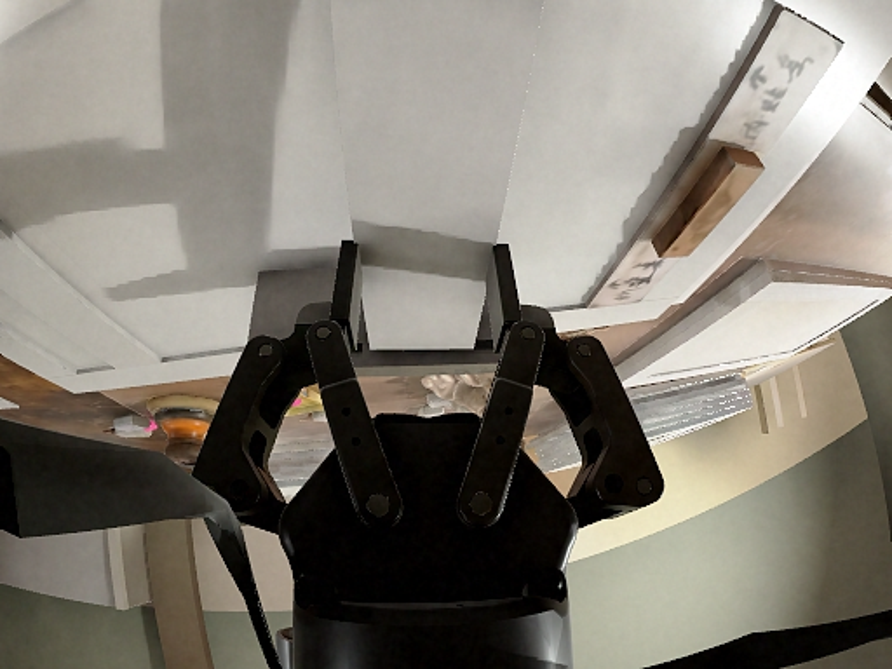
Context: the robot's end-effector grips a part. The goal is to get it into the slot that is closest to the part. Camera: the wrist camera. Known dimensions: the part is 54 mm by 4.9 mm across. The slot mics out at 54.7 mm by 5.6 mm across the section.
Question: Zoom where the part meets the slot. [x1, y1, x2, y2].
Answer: [220, 0, 740, 520]
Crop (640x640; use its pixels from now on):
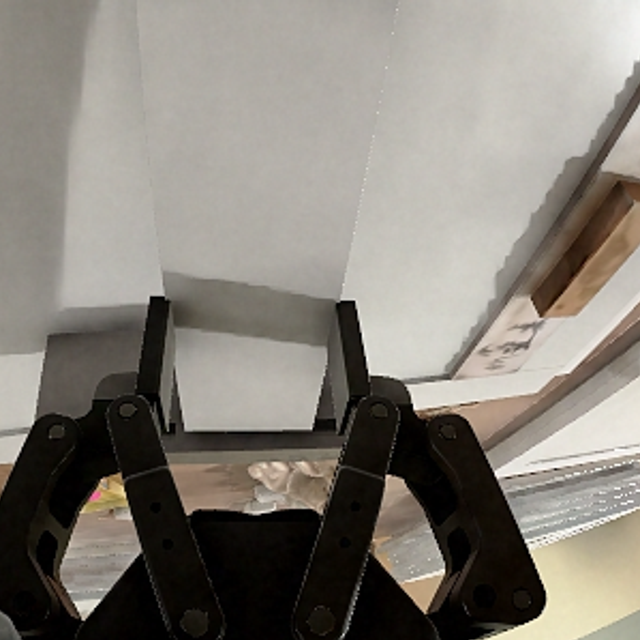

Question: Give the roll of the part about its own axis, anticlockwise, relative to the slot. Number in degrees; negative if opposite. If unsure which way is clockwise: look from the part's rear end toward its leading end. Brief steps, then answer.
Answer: Across its leading end, its midline runs from (185, 425) to (311, 425)
Matched to the slot, that would run from (185, 426) to (311, 424)
So it's rolled about 1° clockwise
Final answer: -1

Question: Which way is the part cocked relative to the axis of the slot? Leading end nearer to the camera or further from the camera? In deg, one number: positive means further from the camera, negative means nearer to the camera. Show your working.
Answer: If it were straight, the part would be seen about 22° from end-on
It's seen about 32° from end-on
Its rear end leans 32 - 22 = 10° further from the camera, so its leading end points nearer to the camera
Final answer: -10

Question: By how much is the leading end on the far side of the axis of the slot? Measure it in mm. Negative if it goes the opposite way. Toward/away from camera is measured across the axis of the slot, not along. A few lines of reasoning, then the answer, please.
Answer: Leading end at (248, 425), slot at (288, 426)
Gap along the axis ≈ 4.0 mm
Pushed straight in, it lands at (248, 429)
Its miss has a component of 8.1 px nearer to the camera
Scale that way ≈ 2.15 px/mm
Offset = 8.1 / 2.15 = 3.8 mm
Final answer: -3.8

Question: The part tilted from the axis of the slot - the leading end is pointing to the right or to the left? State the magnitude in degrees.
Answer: Right, 1°

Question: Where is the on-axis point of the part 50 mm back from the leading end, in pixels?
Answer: (250, 348)

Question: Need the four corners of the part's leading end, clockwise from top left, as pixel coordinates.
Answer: (185, 421), (311, 420), (311, 430), (185, 430)

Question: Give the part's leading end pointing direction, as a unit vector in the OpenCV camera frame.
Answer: [-0.06, 0.55, 0.83]
